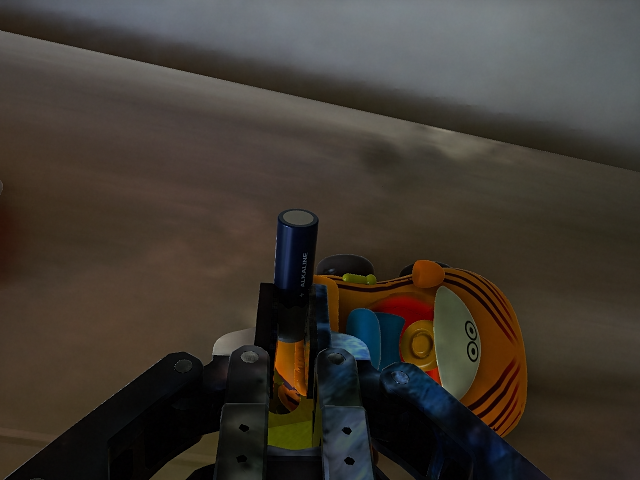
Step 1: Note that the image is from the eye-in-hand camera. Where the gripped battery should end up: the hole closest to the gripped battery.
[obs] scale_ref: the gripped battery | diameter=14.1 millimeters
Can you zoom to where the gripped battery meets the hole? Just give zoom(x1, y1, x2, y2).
zoom(80, 180, 370, 470)
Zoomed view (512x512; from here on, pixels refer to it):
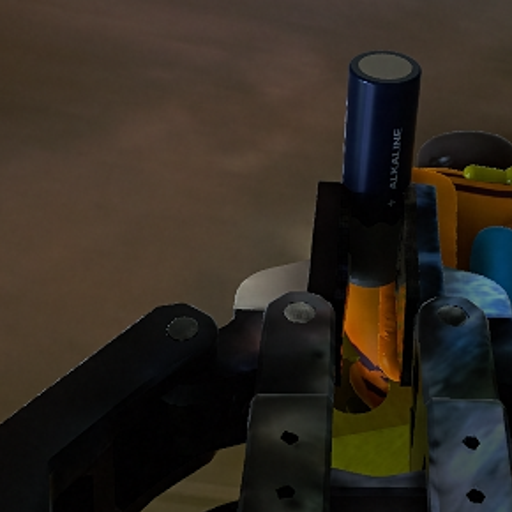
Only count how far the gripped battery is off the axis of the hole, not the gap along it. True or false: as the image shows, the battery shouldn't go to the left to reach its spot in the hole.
False
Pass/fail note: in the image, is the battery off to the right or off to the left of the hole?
Off to the right
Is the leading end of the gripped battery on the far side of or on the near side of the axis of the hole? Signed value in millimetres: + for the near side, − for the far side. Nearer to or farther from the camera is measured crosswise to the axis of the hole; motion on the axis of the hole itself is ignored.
-10.3
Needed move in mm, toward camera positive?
10.3 mm
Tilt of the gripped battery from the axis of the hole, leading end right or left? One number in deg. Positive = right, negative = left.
-1
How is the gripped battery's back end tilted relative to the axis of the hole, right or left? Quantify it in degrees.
right, 1°
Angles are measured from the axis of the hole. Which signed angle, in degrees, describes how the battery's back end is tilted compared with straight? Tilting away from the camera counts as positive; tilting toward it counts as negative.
+8°
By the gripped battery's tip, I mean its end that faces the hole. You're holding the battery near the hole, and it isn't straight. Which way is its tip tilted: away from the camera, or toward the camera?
toward
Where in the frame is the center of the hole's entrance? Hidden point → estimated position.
(355, 384)
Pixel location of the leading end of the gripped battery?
(369, 271)
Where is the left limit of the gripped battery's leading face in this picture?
(337, 270)
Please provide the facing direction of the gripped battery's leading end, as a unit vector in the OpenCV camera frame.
[-0.09, 0.86, 0.50]
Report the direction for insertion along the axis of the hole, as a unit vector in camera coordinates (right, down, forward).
[-0.07, 0.79, 0.61]
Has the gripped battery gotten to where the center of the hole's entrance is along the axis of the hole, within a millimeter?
no
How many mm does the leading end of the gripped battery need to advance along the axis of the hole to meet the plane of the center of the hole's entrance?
25.8 mm
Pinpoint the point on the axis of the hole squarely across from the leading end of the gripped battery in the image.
(358, 308)
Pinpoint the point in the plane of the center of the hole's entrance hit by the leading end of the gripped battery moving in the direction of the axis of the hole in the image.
(365, 348)
